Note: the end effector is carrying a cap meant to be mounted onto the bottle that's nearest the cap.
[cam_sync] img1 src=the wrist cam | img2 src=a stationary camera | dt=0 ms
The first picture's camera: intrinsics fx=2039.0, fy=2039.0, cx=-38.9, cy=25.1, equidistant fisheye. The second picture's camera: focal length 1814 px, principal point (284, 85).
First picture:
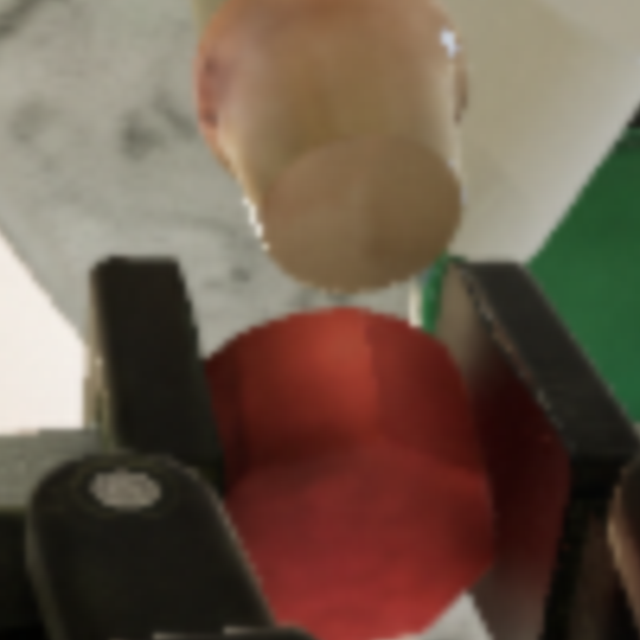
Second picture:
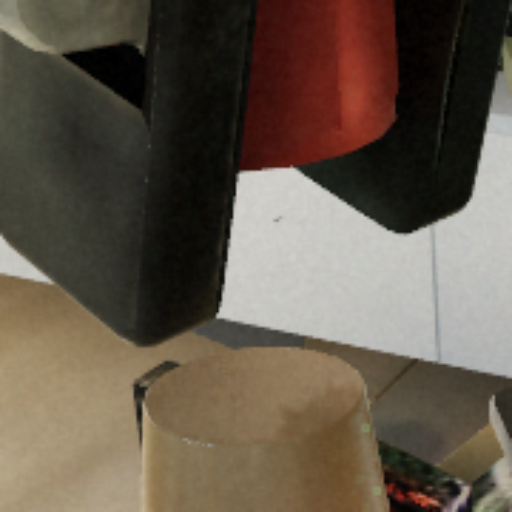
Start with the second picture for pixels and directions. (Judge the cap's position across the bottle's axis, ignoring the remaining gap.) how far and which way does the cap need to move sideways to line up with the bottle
1.2 mm left
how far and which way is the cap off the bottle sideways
1.2 mm right
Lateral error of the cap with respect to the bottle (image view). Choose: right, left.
Right
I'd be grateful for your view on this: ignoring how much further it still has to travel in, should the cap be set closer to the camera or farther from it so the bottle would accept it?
closer
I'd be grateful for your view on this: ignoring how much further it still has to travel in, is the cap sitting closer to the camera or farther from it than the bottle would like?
farther
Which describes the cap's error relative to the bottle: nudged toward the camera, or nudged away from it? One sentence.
It's nudged away from the camera.
